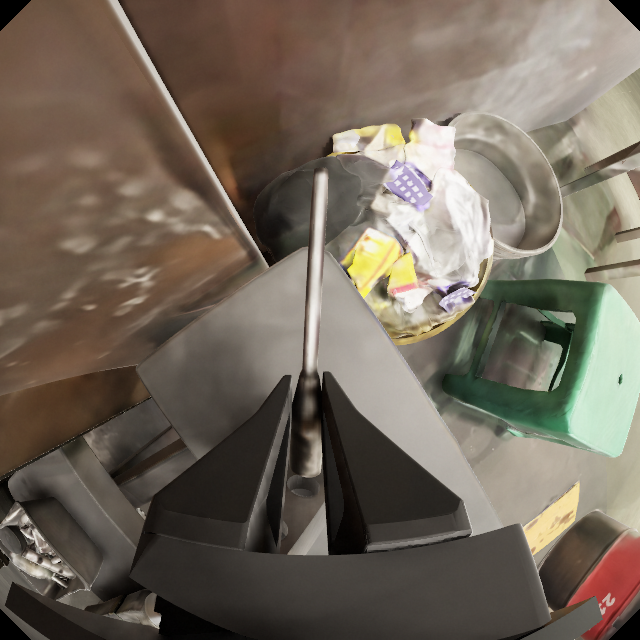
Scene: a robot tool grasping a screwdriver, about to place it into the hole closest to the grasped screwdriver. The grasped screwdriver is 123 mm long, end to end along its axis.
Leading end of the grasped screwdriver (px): (305, 468)
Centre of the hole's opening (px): (303, 485)
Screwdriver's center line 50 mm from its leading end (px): (310, 368)
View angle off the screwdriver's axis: 48°
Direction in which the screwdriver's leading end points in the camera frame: [-0.06, 0.97, 0.23]
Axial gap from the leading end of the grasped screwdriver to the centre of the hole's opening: 0.0066 m
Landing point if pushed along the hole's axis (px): (304, 477)
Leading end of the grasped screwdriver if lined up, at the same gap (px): (303, 476)
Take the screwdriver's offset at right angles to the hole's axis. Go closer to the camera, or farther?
Closer.
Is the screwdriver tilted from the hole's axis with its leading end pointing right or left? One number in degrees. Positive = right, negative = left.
0
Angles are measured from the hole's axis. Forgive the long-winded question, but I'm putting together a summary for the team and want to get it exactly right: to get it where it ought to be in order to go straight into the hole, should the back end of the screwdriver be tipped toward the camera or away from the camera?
Toward
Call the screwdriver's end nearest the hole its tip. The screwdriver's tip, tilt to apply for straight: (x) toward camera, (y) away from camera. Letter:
y
